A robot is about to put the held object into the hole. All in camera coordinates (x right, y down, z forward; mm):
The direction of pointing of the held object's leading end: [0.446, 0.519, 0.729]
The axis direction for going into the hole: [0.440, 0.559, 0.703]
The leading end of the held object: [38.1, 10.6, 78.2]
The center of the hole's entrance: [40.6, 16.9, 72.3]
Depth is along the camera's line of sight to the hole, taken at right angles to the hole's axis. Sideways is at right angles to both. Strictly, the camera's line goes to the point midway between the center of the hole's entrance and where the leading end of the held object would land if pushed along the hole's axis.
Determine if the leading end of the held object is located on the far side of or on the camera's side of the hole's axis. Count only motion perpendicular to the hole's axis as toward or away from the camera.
far side
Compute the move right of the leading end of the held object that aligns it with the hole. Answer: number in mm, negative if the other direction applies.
+4
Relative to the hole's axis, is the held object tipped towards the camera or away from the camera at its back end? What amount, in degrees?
towards, 2.8°
